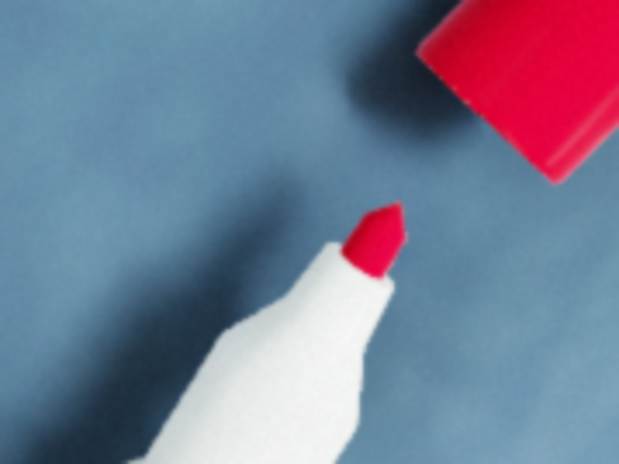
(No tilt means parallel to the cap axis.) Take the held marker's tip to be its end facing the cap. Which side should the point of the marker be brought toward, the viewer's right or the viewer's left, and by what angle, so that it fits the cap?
The viewer's right, 12°
